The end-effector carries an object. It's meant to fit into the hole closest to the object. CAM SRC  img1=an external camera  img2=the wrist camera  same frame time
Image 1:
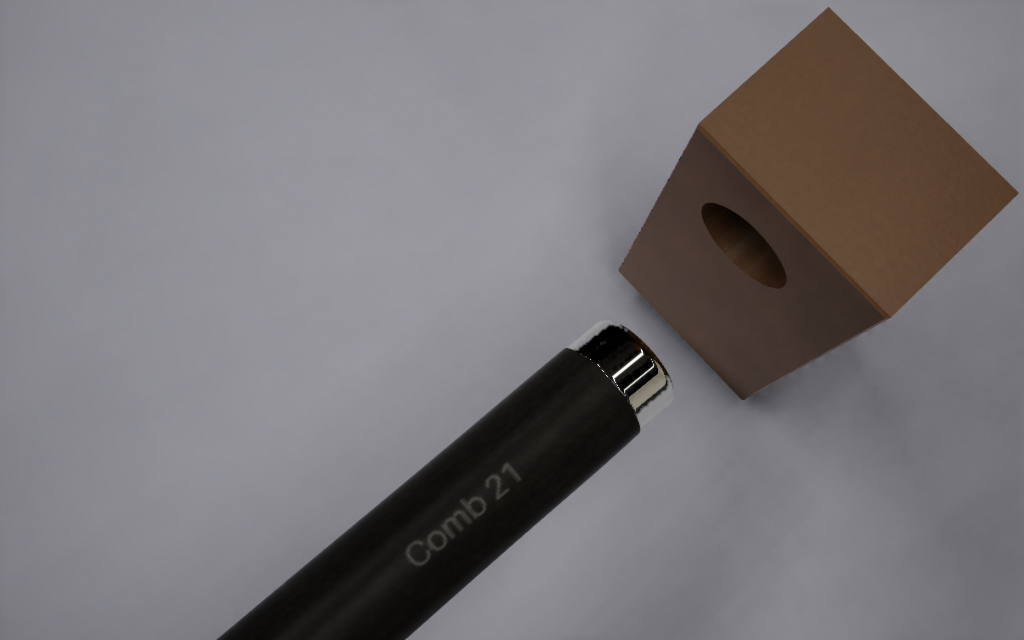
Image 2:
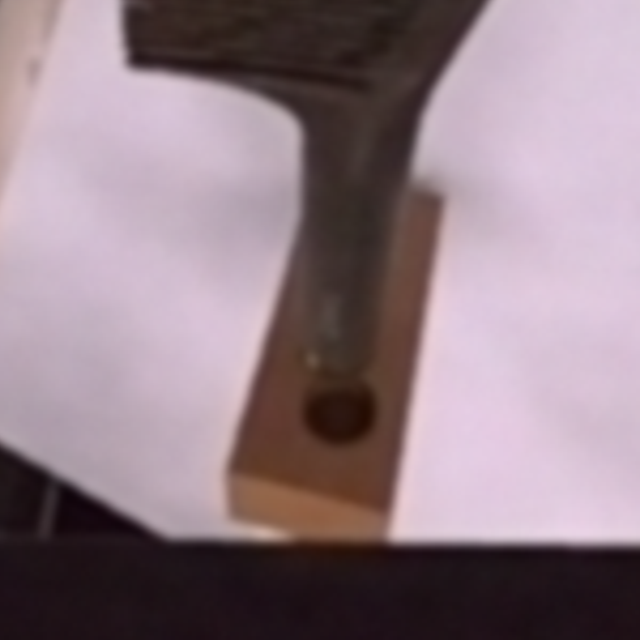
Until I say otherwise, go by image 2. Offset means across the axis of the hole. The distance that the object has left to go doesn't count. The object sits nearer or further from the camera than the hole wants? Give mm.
Further, 2.9 mm.

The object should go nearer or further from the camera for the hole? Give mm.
Nearer, 2.9 mm.

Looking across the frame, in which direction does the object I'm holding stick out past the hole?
To the left.

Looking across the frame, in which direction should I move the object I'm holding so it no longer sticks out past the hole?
To the right.

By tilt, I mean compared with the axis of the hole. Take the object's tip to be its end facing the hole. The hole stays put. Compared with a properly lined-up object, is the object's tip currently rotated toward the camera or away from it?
The tip is rotated 7° away from the camera.
